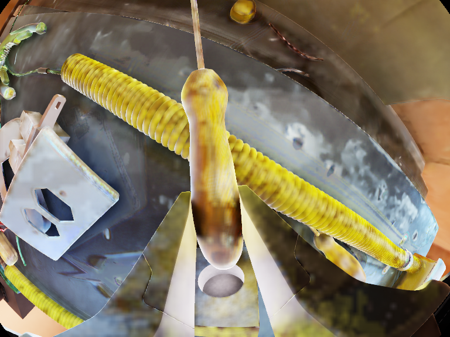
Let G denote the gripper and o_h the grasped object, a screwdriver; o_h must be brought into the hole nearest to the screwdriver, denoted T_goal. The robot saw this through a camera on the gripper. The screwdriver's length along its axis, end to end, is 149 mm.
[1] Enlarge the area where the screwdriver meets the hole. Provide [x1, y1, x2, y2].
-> [140, 100, 370, 330]
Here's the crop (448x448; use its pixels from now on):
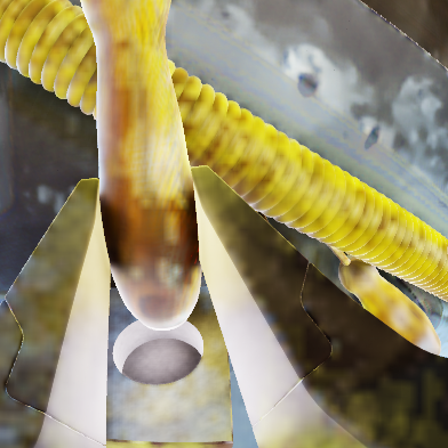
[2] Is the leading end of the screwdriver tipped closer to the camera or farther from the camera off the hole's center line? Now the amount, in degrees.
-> 5° closer
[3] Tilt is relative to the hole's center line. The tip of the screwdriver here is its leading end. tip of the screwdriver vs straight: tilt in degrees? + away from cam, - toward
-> -5°
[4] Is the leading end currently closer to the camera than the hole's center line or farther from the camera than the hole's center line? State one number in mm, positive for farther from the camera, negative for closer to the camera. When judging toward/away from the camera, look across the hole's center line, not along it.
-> 8.6
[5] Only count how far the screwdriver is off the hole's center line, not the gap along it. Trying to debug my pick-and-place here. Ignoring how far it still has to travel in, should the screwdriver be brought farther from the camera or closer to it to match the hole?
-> Closer
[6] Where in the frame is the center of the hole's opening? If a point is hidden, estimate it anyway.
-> [157, 348]
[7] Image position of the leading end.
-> [166, 315]
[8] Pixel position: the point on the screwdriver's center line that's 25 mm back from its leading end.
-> [154, 245]
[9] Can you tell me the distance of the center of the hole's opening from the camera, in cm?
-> 9.7 cm
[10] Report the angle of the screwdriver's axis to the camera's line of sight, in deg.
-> 40
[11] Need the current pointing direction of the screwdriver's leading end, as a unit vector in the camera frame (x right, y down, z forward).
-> [0.11, 0.92, 0.37]
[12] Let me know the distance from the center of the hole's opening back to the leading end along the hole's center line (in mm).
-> 1.8
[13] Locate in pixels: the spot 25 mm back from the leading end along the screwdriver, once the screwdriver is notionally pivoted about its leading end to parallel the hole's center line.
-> [155, 251]
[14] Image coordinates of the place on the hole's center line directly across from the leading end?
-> [156, 345]
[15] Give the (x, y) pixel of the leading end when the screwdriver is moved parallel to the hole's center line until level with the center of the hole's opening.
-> [166, 319]
